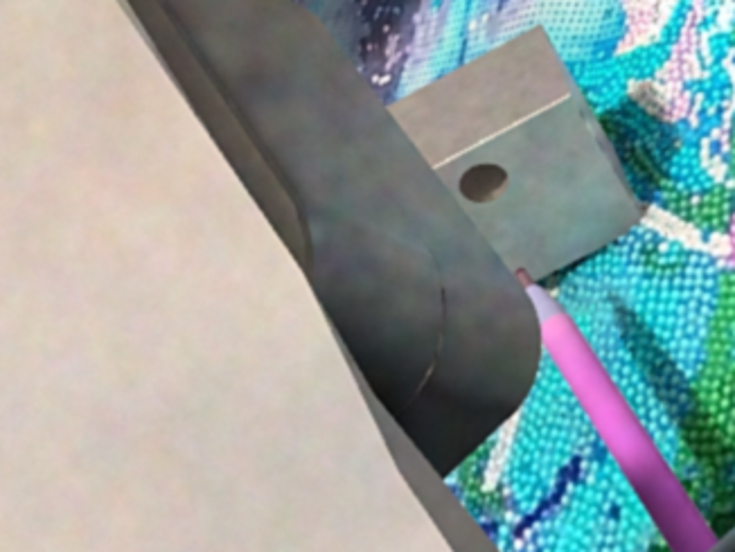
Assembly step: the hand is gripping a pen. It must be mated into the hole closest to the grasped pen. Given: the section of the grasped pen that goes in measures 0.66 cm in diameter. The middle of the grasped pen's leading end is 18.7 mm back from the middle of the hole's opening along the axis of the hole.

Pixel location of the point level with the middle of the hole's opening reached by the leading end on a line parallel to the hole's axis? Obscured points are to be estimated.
x=500, y=209
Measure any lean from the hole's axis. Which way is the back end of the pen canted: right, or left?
It's canted right.
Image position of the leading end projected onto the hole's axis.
x=503, y=246
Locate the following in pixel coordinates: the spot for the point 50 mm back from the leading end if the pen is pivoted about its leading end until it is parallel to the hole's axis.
x=585, y=480
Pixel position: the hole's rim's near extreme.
x=478, y=164
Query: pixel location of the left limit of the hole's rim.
x=459, y=190
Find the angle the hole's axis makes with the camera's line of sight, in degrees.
41 degrees
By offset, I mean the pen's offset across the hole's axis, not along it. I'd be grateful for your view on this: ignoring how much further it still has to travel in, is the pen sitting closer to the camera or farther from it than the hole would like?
farther
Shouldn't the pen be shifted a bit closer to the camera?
Yes
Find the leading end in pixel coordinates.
x=519, y=271
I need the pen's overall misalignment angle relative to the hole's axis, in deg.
11 degrees
